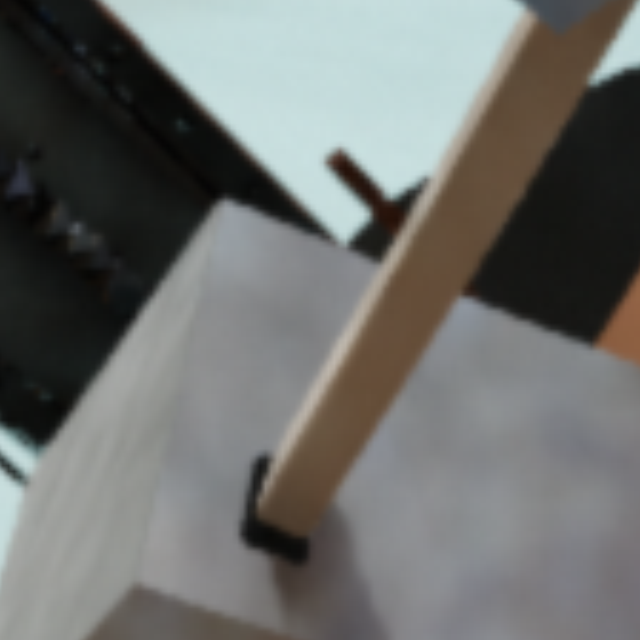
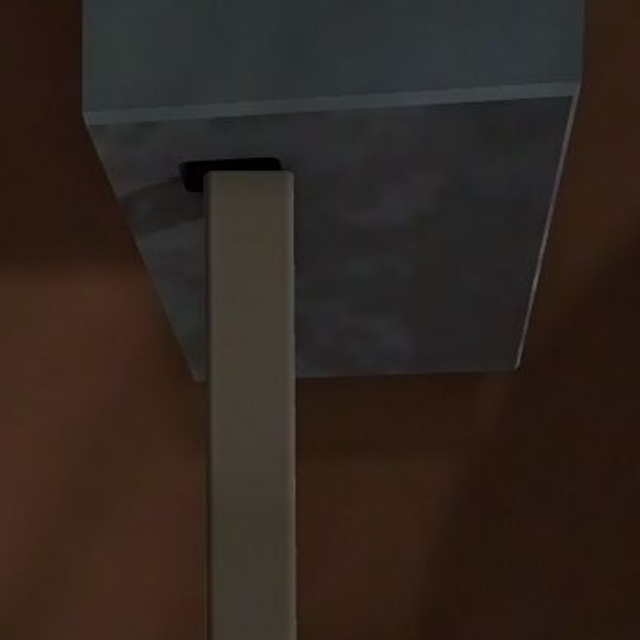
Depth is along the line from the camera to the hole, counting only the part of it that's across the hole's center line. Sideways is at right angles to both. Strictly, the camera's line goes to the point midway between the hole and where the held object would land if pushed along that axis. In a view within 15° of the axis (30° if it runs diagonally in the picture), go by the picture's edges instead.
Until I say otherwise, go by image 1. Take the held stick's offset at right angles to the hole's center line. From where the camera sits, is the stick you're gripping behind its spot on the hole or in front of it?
Behind

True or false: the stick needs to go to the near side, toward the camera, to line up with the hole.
True

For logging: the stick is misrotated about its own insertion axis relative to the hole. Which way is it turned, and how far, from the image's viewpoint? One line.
clockwise 8 degrees

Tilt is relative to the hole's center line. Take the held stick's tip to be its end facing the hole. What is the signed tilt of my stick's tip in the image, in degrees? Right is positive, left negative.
7°

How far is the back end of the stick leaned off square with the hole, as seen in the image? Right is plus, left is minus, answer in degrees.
-7°

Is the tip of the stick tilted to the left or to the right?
The tip is tilted to the right.
